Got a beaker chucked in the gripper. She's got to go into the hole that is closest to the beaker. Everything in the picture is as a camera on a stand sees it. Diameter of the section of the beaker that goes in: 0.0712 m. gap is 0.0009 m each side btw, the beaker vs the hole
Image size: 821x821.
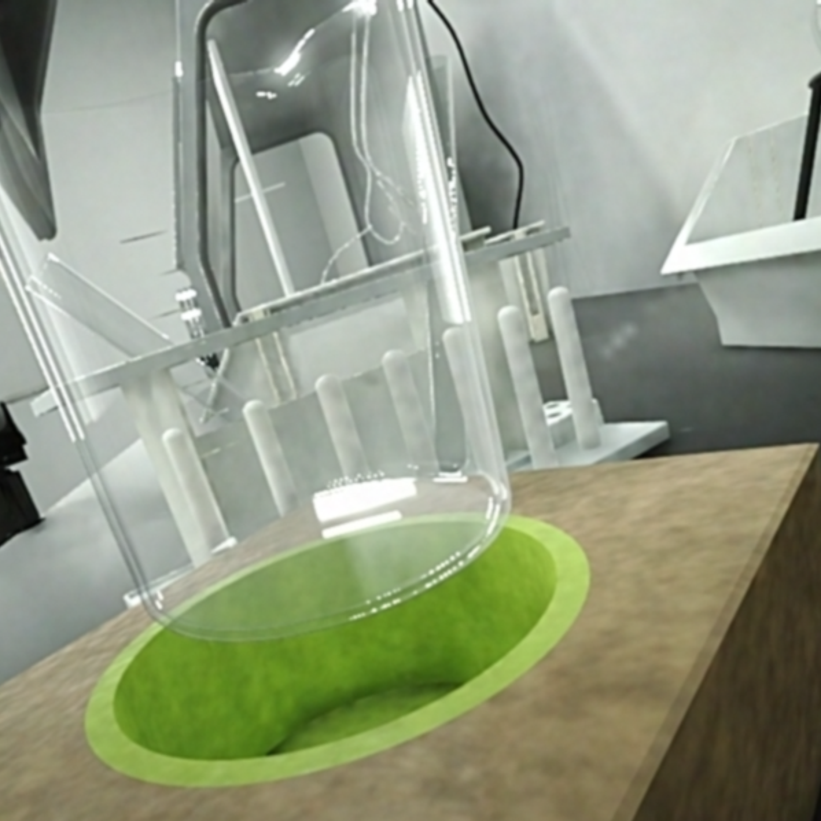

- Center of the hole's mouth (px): (327, 611)
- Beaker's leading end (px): (326, 546)
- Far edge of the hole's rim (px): (308, 548)
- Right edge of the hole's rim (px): (537, 538)
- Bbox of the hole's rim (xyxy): [113, 521, 555, 760]
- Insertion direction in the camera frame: [0.31, 0.91, 0.27]
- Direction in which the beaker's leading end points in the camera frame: [0.28, 0.90, 0.34]
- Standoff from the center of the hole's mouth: 3.9 mm
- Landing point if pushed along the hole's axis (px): (332, 564)
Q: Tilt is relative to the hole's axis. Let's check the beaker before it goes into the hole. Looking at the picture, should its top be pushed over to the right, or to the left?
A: Left
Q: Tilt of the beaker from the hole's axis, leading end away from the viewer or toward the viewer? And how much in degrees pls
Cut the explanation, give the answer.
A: 4° away
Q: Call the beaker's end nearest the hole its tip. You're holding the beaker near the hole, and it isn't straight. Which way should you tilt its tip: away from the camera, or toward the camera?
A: toward
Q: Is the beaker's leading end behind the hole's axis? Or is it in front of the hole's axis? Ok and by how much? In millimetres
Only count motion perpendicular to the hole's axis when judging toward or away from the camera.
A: 21.5 mm behind
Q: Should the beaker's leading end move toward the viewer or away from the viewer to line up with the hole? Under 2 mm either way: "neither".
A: Toward
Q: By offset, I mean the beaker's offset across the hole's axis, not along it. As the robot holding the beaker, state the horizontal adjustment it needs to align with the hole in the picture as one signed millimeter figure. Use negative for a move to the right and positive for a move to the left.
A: +3.5 mm
